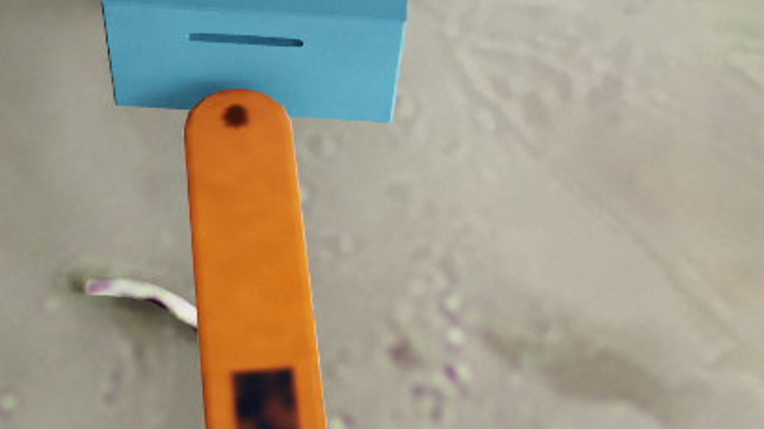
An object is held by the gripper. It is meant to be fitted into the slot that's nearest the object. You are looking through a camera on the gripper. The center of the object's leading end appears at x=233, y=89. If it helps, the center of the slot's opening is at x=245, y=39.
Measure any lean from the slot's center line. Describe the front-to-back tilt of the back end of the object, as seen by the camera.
Leaning away from the camera

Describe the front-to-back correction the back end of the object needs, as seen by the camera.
Leaning toward the camera

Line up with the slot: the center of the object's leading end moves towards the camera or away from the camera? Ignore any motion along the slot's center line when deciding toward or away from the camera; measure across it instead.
Towards

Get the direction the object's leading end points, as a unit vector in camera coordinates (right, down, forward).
[-0.11, -0.88, 0.46]

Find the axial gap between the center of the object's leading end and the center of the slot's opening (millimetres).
1 mm

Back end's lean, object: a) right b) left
a

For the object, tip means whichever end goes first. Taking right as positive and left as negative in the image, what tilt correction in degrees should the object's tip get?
9°

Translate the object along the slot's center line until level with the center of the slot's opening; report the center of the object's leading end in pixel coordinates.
x=234, y=82

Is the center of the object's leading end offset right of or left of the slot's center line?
Left

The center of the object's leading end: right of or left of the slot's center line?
Left
